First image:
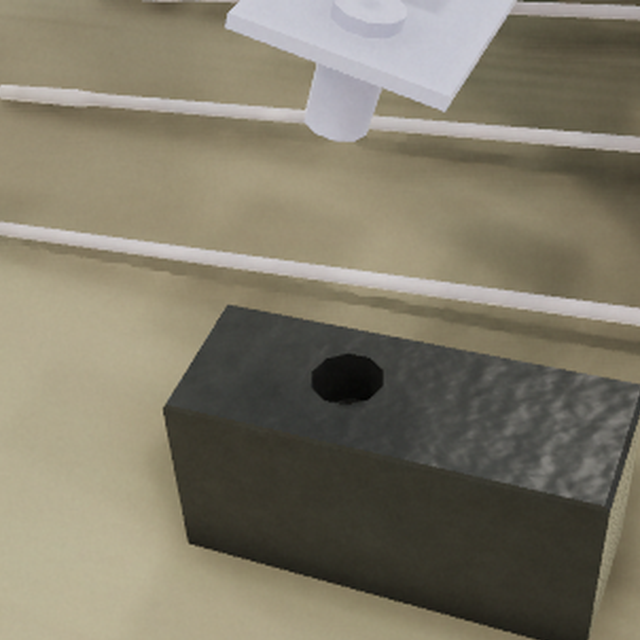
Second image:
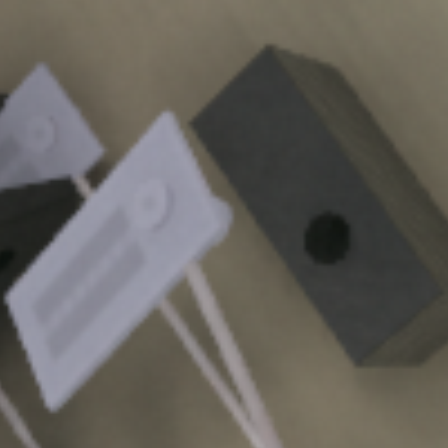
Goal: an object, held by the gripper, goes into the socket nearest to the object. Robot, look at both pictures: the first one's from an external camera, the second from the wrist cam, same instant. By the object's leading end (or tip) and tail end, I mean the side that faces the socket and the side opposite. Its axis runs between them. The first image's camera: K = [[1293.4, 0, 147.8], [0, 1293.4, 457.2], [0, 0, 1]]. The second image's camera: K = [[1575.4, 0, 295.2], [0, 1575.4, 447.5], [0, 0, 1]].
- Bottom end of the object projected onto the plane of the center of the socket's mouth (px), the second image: (328, 236)
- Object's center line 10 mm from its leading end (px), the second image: (160, 206)
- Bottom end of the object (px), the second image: (215, 221)
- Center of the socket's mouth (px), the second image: (327, 238)
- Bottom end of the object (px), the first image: (335, 122)
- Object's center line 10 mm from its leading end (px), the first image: (364, 24)
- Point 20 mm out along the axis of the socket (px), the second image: (263, 230)
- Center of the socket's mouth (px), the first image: (347, 378)

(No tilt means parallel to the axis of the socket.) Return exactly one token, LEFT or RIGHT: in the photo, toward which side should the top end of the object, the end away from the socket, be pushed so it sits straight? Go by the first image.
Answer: LEFT
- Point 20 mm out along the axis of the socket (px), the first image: (340, 234)
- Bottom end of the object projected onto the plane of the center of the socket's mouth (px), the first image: (347, 380)
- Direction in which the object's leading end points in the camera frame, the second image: [0.67, 0.09, 0.73]

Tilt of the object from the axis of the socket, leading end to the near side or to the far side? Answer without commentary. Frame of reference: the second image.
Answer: Near side

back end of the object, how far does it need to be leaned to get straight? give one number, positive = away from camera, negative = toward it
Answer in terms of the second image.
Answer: -16°
